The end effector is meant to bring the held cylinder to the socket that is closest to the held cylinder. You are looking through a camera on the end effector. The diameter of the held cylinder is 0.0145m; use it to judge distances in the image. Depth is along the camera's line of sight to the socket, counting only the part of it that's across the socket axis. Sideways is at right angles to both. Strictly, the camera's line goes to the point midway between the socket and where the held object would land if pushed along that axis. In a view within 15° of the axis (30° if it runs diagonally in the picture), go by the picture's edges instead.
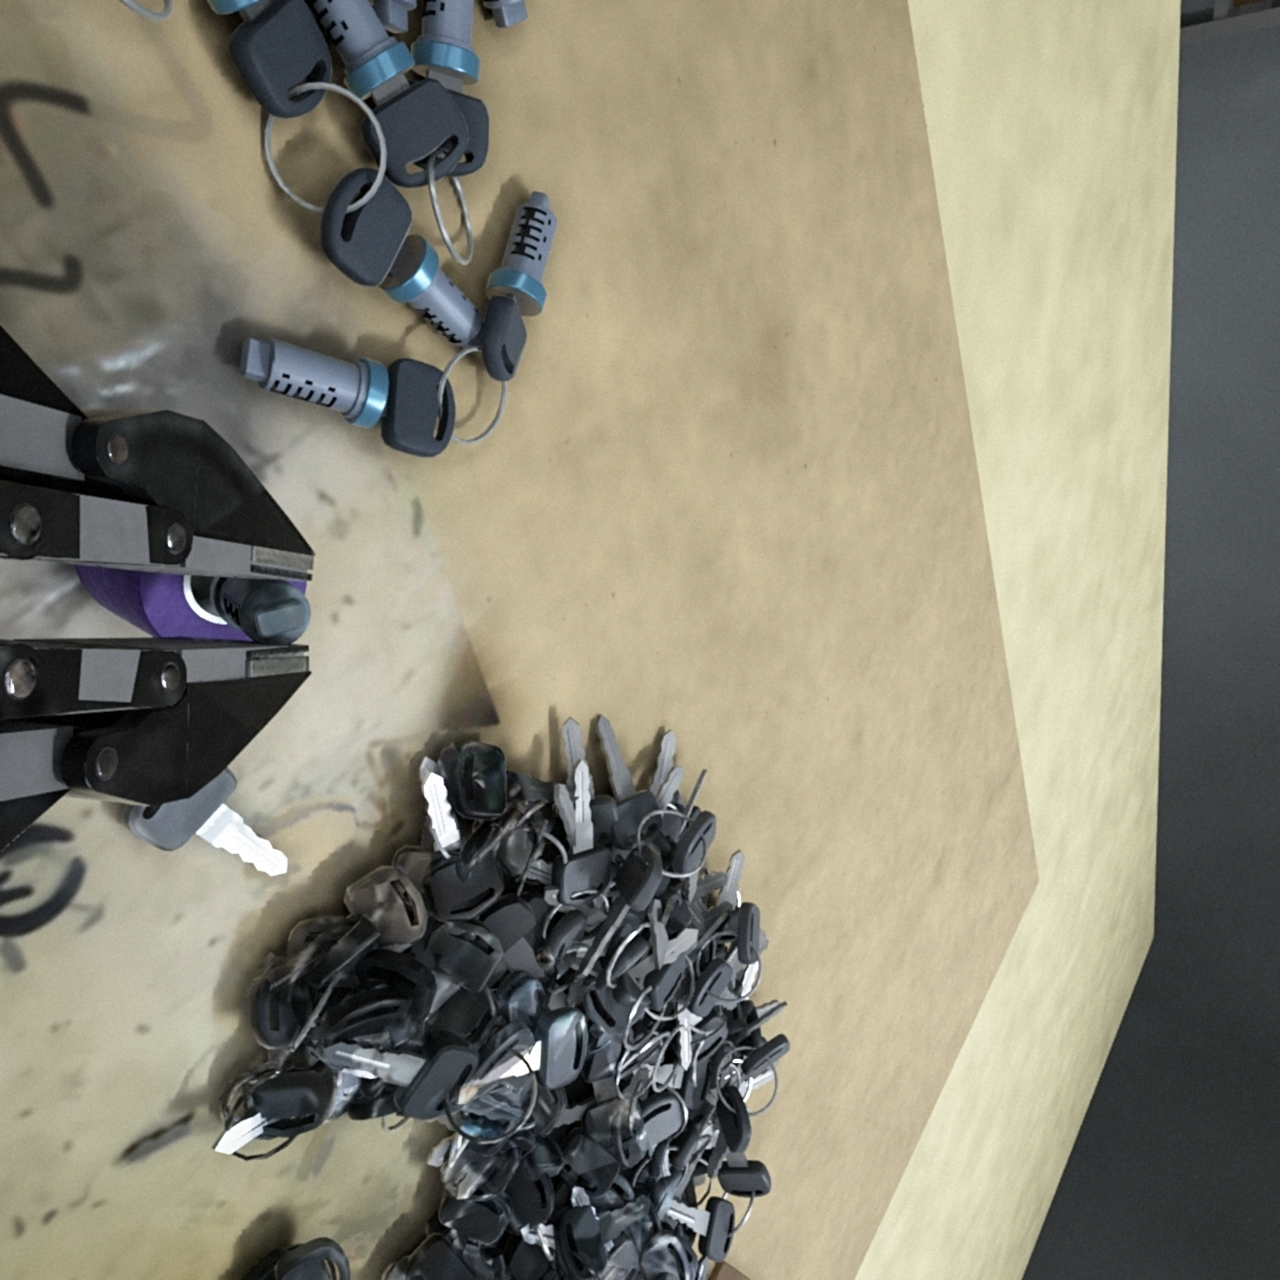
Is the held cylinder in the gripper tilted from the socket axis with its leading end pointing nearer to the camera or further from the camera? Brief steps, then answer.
If it were straight, the held cylinder would be seen about 26° from end-on
It's seen about 14° from end-on
Its tail end leans 26 - 14 = 12° nearer to the camera, so its leading end points further from the camera
Final answer: Further

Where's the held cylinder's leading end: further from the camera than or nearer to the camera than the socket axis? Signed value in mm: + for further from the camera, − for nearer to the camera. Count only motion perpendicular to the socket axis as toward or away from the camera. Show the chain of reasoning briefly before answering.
Leading end at (248, 593), socket at (229, 582)
Gap along the axis ≈ 2.9 mm
Pushed straight in, it lands at (242, 590)
Its miss has a component of 15.5 px further from the camera
Scale that way ≈ 4.76 px/mm
Offset = 15.5 / 4.76 = 3.3 mm
Final answer: 3.3

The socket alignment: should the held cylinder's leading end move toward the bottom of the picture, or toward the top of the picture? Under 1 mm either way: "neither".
neither

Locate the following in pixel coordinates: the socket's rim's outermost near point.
(193, 567)

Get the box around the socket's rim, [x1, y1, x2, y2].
[189, 545, 266, 618]

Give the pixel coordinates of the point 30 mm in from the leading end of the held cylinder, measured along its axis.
(281, 618)

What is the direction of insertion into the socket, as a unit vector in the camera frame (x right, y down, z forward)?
[-0.73, -0.22, 0.65]

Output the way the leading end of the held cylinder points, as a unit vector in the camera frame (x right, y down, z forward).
[-0.57, -0.20, 0.80]

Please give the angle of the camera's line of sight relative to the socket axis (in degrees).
24°

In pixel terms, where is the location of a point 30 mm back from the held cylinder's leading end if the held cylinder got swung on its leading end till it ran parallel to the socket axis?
(318, 622)

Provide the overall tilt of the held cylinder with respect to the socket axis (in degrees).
13°
